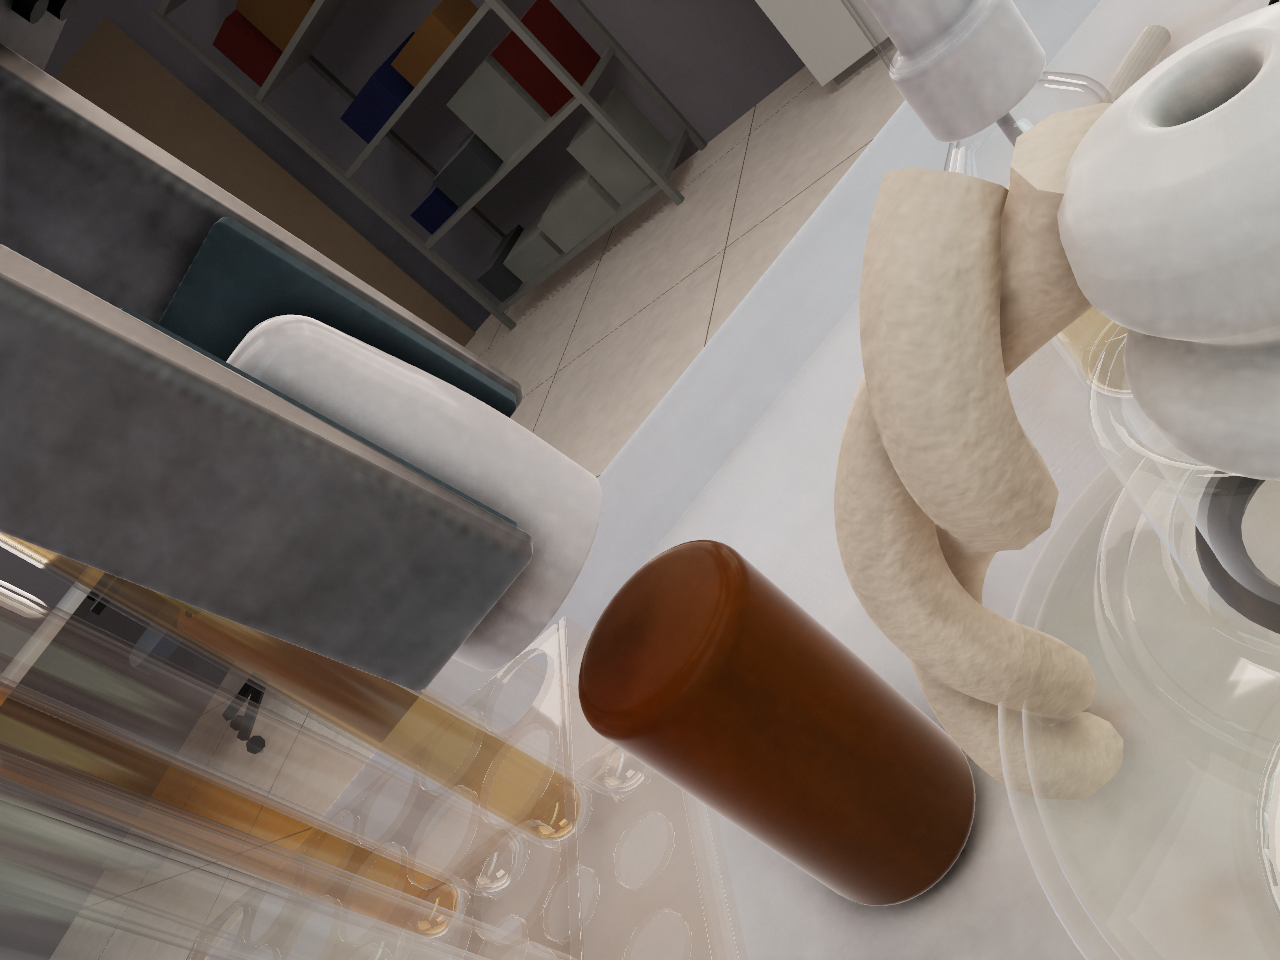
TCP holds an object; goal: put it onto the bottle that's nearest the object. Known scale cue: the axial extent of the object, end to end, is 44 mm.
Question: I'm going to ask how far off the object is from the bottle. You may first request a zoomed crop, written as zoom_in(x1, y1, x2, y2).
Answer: zoom_in(440, 510, 840, 910)
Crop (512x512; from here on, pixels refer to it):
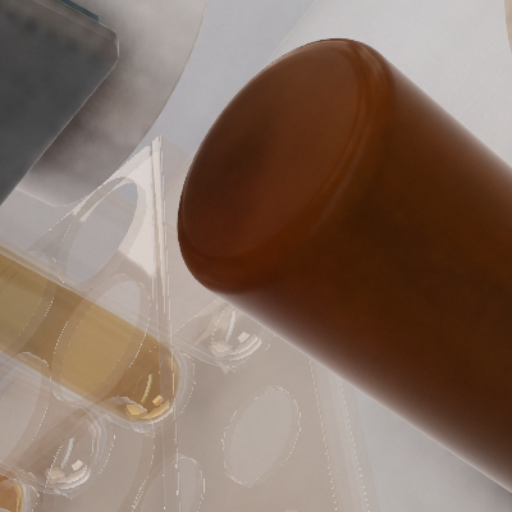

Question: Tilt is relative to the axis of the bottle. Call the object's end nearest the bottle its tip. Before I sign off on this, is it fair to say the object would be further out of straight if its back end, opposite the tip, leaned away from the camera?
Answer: Yes

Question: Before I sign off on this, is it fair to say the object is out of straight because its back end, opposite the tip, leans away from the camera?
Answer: Yes

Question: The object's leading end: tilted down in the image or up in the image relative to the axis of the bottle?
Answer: Up

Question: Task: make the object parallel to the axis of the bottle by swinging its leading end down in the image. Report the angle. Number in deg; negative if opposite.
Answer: 5

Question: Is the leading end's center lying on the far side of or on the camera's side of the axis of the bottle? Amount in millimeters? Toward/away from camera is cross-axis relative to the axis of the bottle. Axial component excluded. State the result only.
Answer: Far side, 2 mm

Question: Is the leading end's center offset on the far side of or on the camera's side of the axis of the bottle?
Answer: Far side
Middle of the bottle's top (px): (265, 148)
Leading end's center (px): (121, 76)
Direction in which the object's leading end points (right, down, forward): [0.77, 0.51, 0.38]
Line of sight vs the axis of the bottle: 59 degrees

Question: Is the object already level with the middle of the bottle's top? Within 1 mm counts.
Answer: No
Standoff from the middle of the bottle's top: 18 mm
